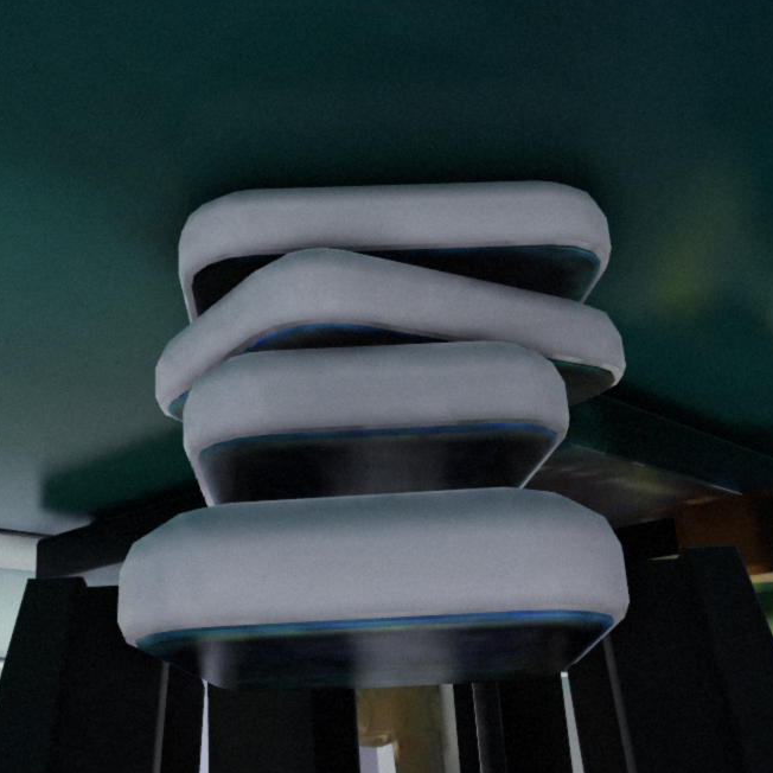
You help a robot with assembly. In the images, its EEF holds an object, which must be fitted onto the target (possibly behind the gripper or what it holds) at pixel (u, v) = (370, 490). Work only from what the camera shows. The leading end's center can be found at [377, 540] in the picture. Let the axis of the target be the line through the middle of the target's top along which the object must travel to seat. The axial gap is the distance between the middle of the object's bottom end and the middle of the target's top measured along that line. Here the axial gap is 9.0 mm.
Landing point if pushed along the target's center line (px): [370, 443]

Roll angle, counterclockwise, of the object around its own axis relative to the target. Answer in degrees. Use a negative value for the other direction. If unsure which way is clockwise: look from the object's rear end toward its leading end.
6
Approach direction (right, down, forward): [-0.06, -0.94, 0.33]

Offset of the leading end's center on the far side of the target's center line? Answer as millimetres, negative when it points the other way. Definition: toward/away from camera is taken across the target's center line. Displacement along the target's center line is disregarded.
-20

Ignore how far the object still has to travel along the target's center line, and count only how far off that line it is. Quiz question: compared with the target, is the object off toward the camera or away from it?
Toward it

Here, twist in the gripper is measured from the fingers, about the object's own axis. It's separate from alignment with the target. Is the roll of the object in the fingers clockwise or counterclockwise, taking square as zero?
Counterclockwise

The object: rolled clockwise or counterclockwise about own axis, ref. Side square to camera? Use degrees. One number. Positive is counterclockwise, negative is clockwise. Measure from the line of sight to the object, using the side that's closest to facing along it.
2
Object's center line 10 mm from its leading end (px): [382, 655]

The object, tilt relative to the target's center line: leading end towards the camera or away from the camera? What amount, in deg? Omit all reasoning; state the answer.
2° away

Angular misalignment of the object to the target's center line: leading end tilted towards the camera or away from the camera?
Away
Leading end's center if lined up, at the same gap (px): [376, 573]

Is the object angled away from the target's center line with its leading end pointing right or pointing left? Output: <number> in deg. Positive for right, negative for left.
1
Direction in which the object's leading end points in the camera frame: [-0.04, -0.93, 0.37]
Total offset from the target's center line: 20 mm
